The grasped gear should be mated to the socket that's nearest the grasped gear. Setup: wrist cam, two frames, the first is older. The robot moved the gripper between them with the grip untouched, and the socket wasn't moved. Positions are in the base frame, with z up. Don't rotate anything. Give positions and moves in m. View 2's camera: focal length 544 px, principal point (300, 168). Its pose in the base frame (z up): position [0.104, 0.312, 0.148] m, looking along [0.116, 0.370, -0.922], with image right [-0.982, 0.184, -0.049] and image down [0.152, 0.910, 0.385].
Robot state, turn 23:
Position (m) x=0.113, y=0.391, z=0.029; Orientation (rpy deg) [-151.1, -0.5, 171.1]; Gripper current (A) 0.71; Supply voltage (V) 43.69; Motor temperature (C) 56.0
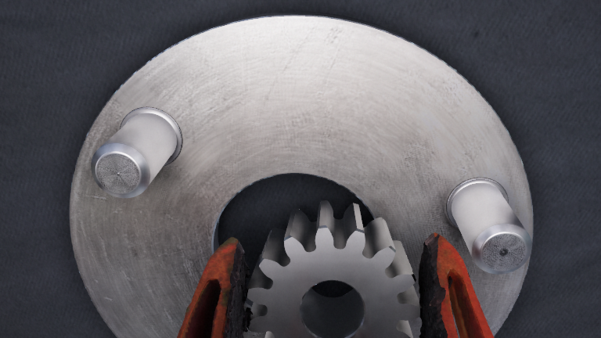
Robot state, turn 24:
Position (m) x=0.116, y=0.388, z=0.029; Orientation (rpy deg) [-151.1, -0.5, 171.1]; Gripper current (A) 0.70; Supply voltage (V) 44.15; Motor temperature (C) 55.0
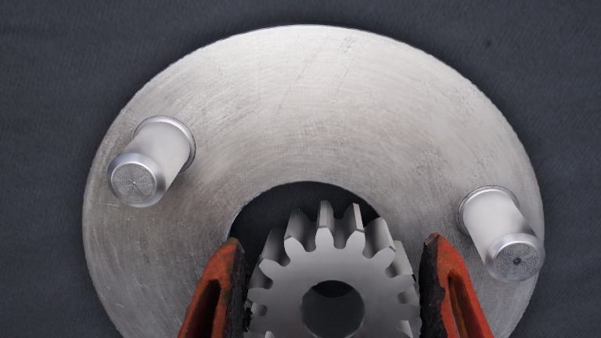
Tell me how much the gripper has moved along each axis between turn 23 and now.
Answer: x=0.003, y=-0.003, z=0.000

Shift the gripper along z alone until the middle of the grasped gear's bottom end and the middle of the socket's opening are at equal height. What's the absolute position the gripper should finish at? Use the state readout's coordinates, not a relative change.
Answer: x=0.116, y=0.388, z=0.021
